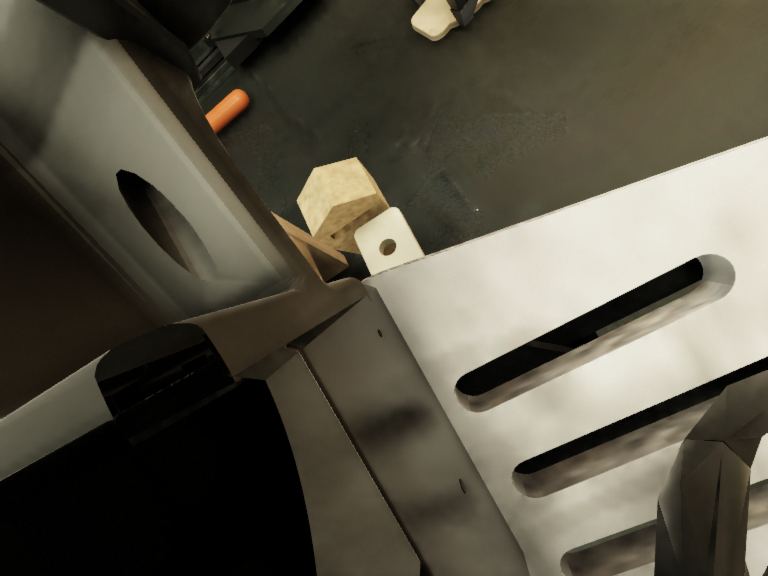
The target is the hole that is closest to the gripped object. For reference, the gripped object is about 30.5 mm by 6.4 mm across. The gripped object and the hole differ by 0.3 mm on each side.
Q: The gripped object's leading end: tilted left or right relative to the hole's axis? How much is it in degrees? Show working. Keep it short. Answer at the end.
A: Leading end at [375, 219]
30 mm back along its center line: [395, 260]
If it were straight, that would be at [398, 261]
The difference has a component of 1.7 px left
At about 1.84 px/mm, that's 1.7 / 1.84 = 0.9 mm
Its rear end leans asin(0.9 / 30) = 2° that way, so its leading end points right
Answer: Right, 2°

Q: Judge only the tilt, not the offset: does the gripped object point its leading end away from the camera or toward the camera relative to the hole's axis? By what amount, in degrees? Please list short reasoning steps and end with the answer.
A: Leading end at [375, 219]
30 mm back along its center line: [395, 260]
If it were straight, that would be at [398, 261]
The difference has a component of 1.8 px toward the camera
At about 0.72 px/mm, that's 1.8 / 0.72 = 2.5 mm
Its rear end leans asin(2.5 / 30) = 5° that way, so its leading end points away from the camera
Answer: Away, 5°

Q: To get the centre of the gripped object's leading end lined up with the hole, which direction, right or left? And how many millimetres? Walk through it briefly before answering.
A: Leading end at [375, 219], hole at [353, 223]
Gap along the axis ≈ 4.7 mm
Pushed straight in, it lands at [372, 213]
Its miss has a component of 20.8 px right
Scale that way ≈ 1.71 px/mm
Offset = 20.8 / 1.71 = 12.2 mm
Answer: Left, 12.2 mm

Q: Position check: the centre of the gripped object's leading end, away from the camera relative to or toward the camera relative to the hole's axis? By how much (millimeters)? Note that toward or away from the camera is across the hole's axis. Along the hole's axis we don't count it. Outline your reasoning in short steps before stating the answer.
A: Leading end at [375, 219], hole at [353, 223]
Gap along the axis ≈ 4.7 mm
Pushed straight in, it lands at [372, 213]
Its miss has a component of 0.3 px toward the camera
Scale that way ≈ 0.92 px/mm
Offset = 0.3 / 0.92 = 0.3 mm
Answer: Toward, 0.3 mm

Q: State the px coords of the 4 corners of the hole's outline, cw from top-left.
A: [329, 236], [373, 206], [378, 211], [335, 240]

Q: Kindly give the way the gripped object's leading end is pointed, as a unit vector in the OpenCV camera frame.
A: [-0.38, -0.83, 0.42]

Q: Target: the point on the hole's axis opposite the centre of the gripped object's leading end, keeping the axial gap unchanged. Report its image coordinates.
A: [357, 230]
